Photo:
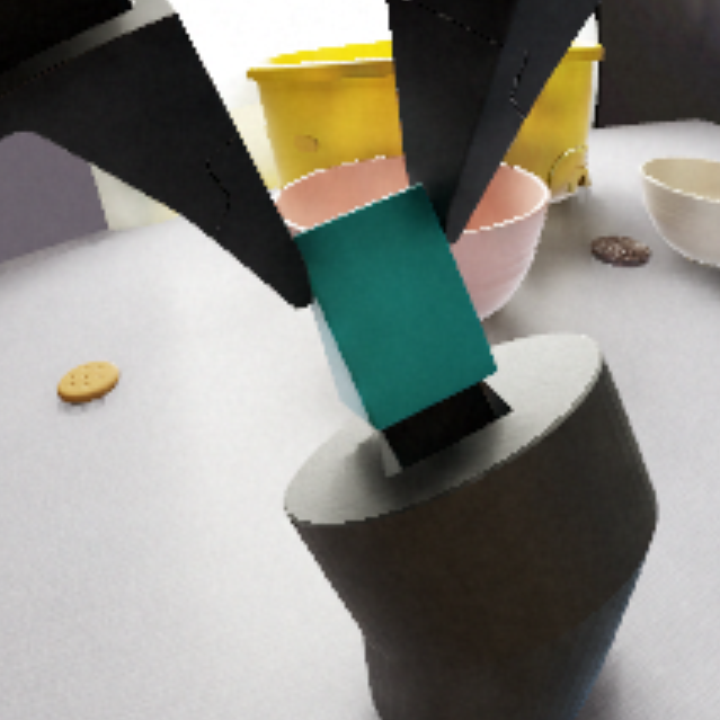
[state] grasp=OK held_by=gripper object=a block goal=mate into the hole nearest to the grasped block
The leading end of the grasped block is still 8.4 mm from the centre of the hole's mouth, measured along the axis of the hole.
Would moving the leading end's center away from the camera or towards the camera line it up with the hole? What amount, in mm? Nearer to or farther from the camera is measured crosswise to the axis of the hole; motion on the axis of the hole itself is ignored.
Hard to tell from this view: probably between 8.0 mm towards and 3.0 mm away. A closer look or another angle would help.

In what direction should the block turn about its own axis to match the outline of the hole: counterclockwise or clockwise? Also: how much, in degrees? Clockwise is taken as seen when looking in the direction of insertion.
12 degrees clockwise

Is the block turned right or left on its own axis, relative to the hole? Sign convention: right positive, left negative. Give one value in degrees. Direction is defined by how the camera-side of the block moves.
12

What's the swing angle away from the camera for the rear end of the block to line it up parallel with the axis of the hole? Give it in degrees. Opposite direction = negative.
-1

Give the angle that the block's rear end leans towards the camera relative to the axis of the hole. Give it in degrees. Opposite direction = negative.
-1

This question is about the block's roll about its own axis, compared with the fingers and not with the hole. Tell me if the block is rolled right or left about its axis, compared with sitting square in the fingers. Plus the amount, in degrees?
1 degree right

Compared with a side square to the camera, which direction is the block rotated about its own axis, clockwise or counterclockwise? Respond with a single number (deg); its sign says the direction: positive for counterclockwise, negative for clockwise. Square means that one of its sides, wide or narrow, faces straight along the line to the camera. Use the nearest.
12

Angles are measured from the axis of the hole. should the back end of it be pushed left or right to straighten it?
left

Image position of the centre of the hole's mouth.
[435, 416]

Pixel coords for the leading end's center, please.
[411, 389]

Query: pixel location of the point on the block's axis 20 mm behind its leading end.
[377, 309]

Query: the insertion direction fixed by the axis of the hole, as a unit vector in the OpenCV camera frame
[0.48, 0.86, 0.18]

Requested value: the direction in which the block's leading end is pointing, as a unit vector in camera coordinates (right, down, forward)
[0.40, 0.90, 0.17]

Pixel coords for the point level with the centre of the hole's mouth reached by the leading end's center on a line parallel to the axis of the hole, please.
[428, 420]
